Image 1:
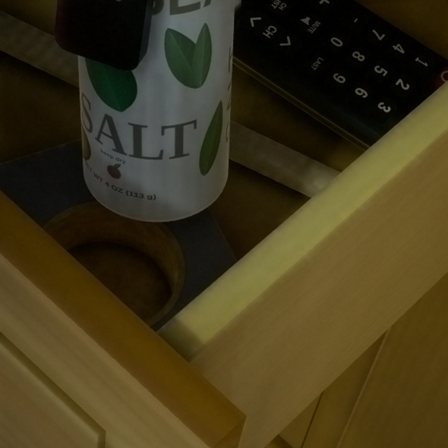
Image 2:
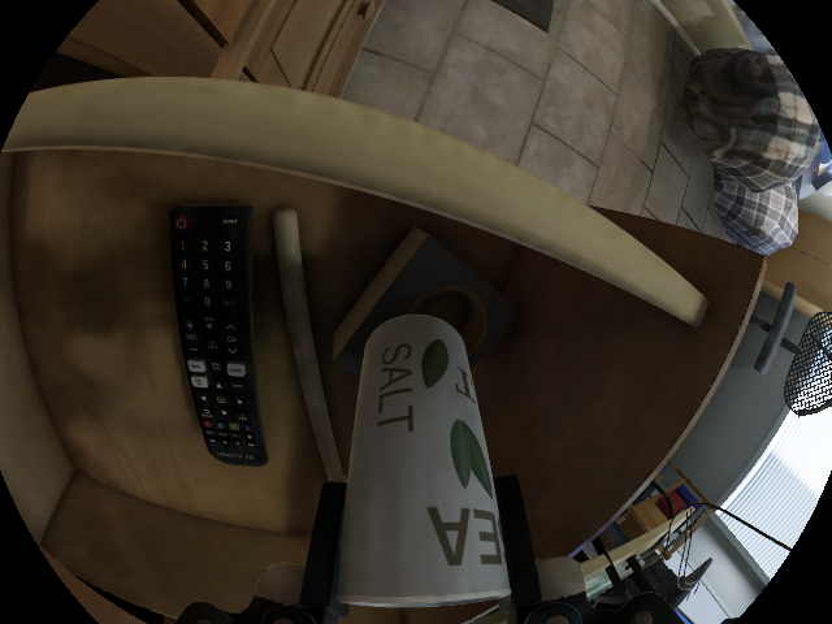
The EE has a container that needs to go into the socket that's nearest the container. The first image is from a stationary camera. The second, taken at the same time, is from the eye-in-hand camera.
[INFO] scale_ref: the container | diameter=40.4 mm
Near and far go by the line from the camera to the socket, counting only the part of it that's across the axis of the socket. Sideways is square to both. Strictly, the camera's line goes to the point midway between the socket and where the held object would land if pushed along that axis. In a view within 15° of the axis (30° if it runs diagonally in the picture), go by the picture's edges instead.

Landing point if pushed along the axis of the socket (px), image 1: (151, 218)
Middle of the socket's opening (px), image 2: (446, 329)
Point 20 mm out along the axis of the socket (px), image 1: (109, 232)
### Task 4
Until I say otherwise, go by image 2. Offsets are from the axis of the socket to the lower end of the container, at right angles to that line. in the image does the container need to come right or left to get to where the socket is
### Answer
right
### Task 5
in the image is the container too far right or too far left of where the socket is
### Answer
too far left
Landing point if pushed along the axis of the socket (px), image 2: (403, 327)
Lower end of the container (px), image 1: (156, 175)
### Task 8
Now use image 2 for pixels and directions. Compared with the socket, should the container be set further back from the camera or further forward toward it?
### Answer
Further back
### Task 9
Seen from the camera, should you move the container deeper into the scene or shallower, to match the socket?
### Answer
Deeper
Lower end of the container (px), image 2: (414, 353)
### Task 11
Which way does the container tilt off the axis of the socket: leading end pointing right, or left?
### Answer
Right
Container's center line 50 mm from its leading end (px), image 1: (155, 34)
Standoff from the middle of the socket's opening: 2.38 cm
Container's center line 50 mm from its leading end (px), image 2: (419, 464)
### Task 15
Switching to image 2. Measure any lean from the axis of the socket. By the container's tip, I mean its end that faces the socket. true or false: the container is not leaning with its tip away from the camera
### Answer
true
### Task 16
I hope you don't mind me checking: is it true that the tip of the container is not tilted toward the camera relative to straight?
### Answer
No
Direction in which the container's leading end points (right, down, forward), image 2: [-0.03, -0.55, 0.83]
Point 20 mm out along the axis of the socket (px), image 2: (460, 349)
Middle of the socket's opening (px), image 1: (106, 267)
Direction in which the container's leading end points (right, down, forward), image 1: [-0.11, 0.68, 0.73]
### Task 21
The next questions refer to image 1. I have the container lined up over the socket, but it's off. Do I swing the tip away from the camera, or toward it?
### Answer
Away from the camera.
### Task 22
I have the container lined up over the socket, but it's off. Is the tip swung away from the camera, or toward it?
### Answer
Toward the camera.
